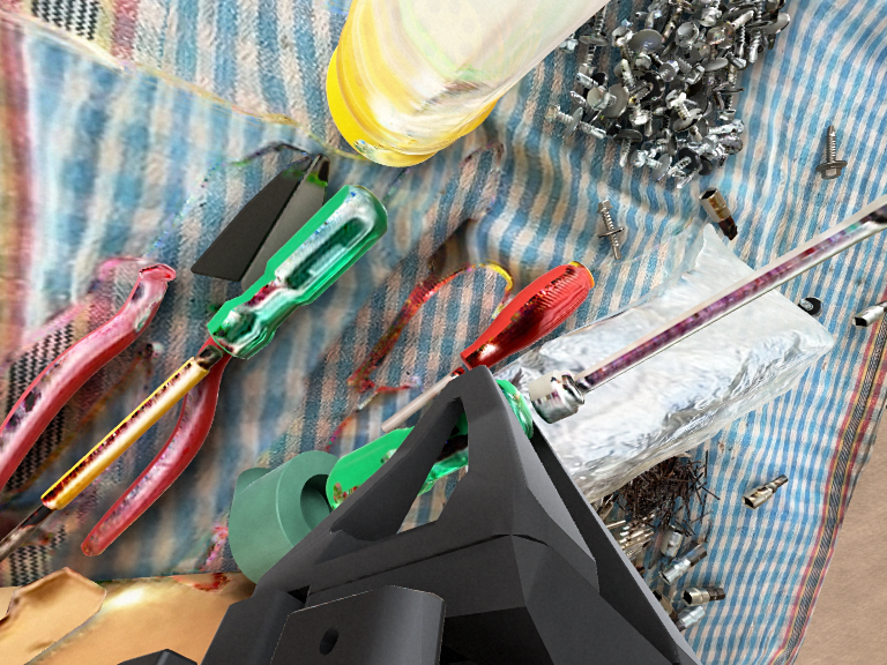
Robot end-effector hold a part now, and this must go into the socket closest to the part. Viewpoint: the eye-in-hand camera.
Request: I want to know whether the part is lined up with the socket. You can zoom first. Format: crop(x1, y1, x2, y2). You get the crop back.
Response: crop(230, 330, 550, 650)
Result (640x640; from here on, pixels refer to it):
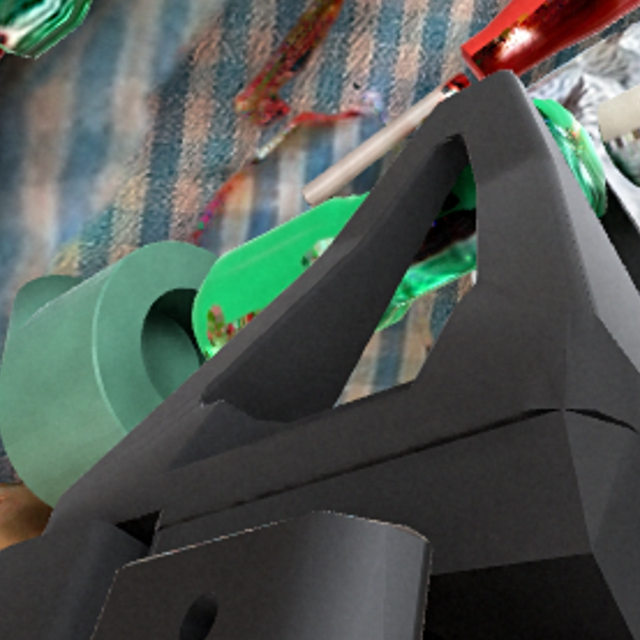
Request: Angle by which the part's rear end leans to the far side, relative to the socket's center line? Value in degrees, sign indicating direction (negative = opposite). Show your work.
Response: If it were straight, the part would be seen about 46° from end-on
It's seen about 45° from end-on
Its rear end leans 46 - 45 = 1° to the near side, so its leading end points to the far side
Answer: -1
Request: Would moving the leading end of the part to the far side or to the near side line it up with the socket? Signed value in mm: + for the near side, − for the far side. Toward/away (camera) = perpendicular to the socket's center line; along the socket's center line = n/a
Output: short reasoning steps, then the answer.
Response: Leading end at (229, 328), socket at (193, 349)
Gap along the axis ≈ 16.1 mm
Pushed straight in, it lands at (172, 358)
Its miss has a component of 22.9 px to the near side
Scale that way ≈ 4.06 px/mm
Offset = 22.9 / 4.06 = 5.6 mm
Answer: -5.6
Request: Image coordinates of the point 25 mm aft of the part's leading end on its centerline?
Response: (324, 278)
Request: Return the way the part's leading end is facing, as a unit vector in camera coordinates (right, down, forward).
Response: [-0.75, 0.50, 0.43]
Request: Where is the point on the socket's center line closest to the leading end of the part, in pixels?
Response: (249, 320)
